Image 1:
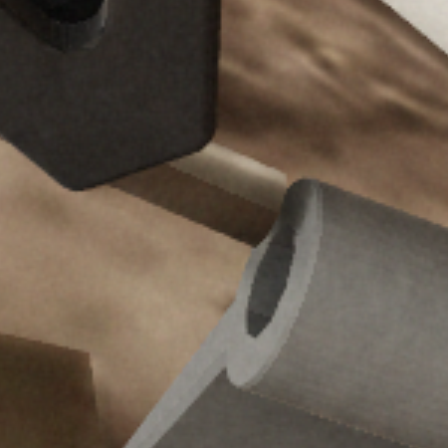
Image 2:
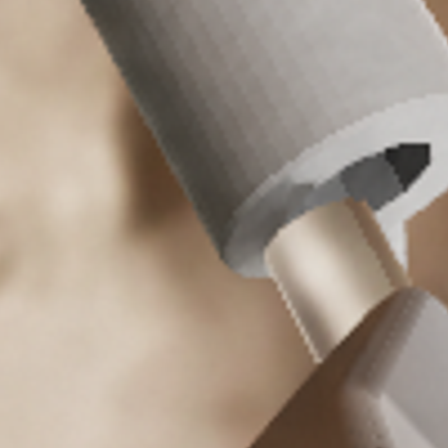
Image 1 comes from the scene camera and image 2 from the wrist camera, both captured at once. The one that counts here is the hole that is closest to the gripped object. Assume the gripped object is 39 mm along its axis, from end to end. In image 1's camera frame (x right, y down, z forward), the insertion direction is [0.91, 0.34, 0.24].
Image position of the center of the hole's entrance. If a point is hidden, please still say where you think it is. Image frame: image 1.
(270, 280)

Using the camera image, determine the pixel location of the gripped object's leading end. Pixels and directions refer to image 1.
(267, 209)

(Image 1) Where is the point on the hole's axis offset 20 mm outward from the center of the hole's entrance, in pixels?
(73, 211)

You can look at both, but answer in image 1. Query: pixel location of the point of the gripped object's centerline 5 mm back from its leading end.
(220, 189)

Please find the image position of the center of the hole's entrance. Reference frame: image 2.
(359, 191)

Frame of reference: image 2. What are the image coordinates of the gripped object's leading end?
(316, 233)

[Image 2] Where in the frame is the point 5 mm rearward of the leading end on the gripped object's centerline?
(350, 295)

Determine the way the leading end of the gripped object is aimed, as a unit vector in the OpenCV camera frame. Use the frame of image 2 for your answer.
[-0.45, -0.76, 0.46]

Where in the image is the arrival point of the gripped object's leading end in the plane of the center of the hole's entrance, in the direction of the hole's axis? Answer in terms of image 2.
(297, 199)

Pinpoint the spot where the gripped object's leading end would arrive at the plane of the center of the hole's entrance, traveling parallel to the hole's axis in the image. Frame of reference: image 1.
(294, 219)

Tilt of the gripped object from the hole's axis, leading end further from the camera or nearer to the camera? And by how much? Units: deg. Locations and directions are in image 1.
Further, 2°

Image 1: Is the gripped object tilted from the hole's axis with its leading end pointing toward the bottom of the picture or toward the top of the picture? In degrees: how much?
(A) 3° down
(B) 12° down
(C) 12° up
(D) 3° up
A

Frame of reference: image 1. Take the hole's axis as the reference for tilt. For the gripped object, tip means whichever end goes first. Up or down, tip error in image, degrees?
Down 3°

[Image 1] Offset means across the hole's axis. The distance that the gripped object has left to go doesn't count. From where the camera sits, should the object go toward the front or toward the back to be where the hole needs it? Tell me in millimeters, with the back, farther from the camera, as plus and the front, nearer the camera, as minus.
+0.9 mm

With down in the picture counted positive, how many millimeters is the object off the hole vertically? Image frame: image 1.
-6.2 mm

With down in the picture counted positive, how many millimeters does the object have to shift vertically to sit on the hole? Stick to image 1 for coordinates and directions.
6.2 mm
